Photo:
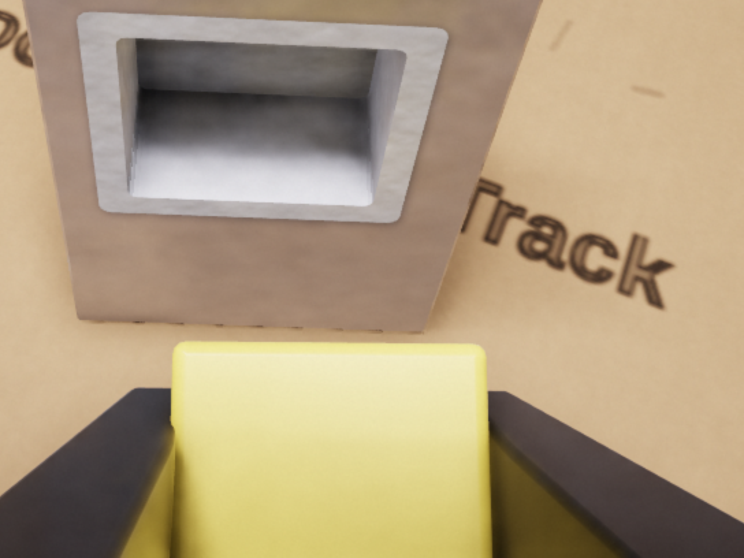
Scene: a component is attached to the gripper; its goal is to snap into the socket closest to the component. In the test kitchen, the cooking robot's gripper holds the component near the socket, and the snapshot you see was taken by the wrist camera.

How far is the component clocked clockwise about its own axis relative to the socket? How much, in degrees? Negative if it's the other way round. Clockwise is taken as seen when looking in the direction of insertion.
-2

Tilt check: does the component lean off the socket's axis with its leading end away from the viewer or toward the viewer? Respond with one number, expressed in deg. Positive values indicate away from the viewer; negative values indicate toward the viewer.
-22

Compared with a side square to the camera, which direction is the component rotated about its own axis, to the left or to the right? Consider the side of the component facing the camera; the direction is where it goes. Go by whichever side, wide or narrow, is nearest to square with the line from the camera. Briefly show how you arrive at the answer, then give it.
Across its leading end, its midline runs from x=180, y=350 to x=460, y=353
Square to the camera, that would run from x=181, y=351 to x=462, y=352
So it's rolled about 3° to the right
Final answer: Right

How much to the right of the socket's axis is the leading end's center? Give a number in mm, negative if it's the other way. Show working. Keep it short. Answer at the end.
Leading end at x=321, y=352, socket at x=256, y=129
Gap along the axis ≈ 24.7 mm
Pushed straight in, it lands at x=318, y=131
Its miss has a component of 62.0 px to the right
Scale that way ≈ 9.78 px/mm
Offset = 62.0 / 9.78 = 6.3 mm
Final answer: +6.3

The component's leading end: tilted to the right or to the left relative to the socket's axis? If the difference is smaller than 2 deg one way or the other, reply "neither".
neither

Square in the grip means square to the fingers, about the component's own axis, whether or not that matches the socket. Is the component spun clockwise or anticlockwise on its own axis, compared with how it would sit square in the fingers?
Anticlockwise

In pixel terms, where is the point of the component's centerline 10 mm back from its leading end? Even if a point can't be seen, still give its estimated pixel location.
x=321, y=466

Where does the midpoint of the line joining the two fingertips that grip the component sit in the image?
x=294, y=446

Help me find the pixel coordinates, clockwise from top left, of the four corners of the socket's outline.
x=115, y=37, x=408, y=50, x=372, y=206, x=128, y=196

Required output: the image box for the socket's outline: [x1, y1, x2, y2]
[115, 37, 408, 206]

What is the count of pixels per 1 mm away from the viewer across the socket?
5.8

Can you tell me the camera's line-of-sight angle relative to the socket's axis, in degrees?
54

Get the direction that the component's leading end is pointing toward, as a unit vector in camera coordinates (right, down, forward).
[0.01, -0.98, 0.22]

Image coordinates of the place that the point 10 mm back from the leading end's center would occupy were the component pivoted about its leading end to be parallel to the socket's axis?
x=322, y=458

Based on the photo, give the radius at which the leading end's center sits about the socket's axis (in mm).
6.3
